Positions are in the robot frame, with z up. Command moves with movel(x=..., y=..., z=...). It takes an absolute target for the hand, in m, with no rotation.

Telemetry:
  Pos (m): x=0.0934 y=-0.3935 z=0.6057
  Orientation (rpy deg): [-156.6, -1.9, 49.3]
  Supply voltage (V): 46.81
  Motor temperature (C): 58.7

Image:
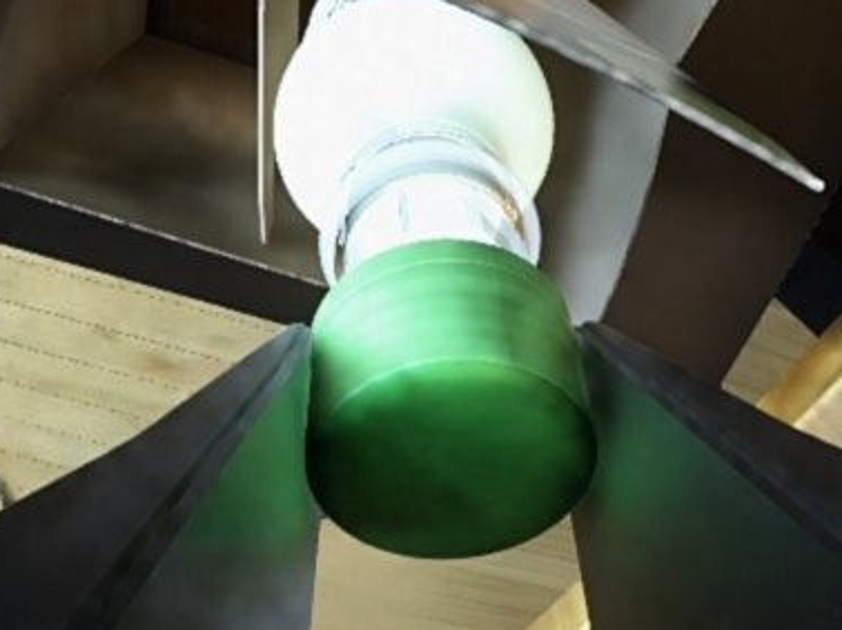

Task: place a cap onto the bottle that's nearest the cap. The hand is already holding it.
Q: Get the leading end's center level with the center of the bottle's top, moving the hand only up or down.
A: movel(x=0.0934, y=-0.3935, z=0.6009)
